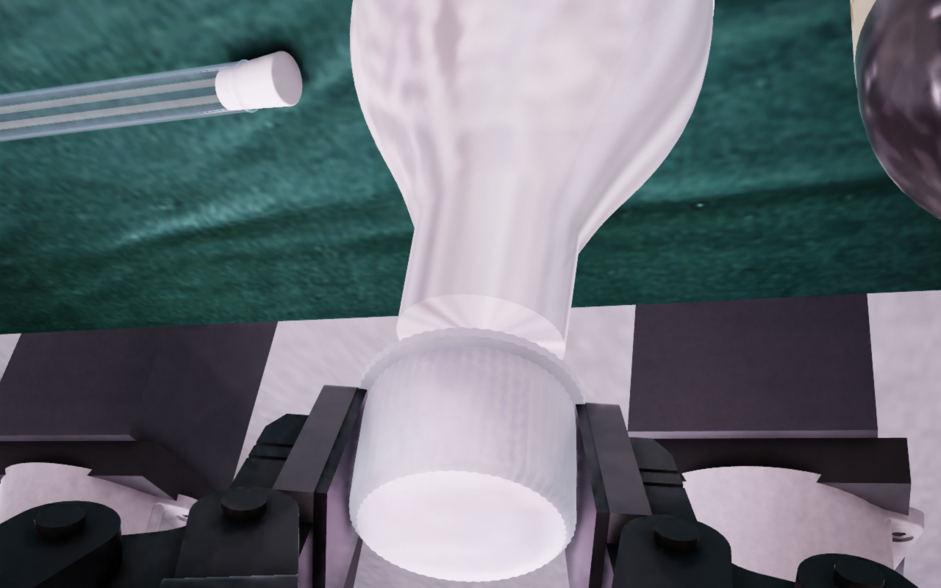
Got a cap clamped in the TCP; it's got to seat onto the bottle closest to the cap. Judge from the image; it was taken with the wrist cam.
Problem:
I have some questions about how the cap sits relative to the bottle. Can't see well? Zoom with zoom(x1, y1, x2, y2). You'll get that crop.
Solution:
zoom(320, 178, 730, 588)
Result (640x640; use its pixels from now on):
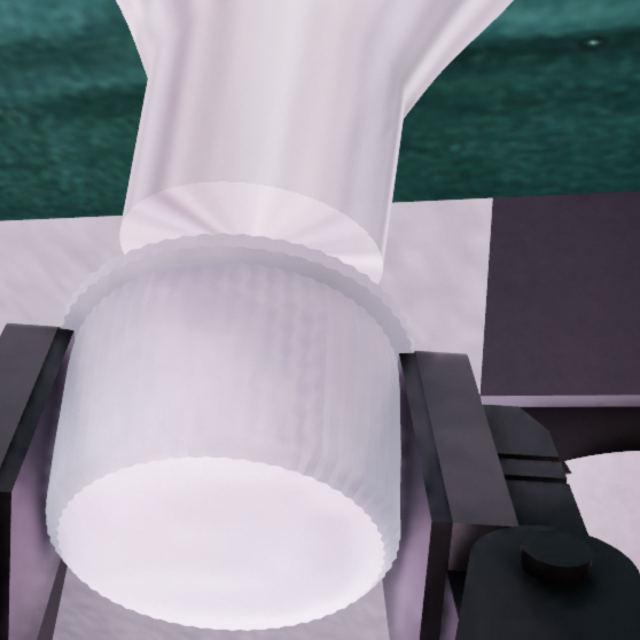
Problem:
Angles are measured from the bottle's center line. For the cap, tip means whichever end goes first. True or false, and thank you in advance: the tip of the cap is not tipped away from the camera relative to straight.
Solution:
False
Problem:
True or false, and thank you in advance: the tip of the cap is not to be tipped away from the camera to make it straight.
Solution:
True
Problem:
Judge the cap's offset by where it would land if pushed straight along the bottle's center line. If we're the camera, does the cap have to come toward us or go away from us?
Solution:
toward us
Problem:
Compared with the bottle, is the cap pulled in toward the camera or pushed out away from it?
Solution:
Pushed out
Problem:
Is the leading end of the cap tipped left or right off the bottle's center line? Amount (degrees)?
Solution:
3° left
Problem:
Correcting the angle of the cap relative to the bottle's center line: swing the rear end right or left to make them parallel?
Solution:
left
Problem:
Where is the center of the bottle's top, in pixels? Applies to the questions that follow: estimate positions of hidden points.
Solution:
(250, 257)
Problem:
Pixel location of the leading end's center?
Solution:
(236, 351)
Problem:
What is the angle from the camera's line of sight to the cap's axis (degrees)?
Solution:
53
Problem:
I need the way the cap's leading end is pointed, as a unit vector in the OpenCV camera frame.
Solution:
[0.07, -0.72, 0.69]
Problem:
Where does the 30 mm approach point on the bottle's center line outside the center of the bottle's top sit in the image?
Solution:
(204, 551)
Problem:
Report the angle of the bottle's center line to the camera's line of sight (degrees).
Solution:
61
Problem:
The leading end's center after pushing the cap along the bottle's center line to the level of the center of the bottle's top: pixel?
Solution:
(247, 279)
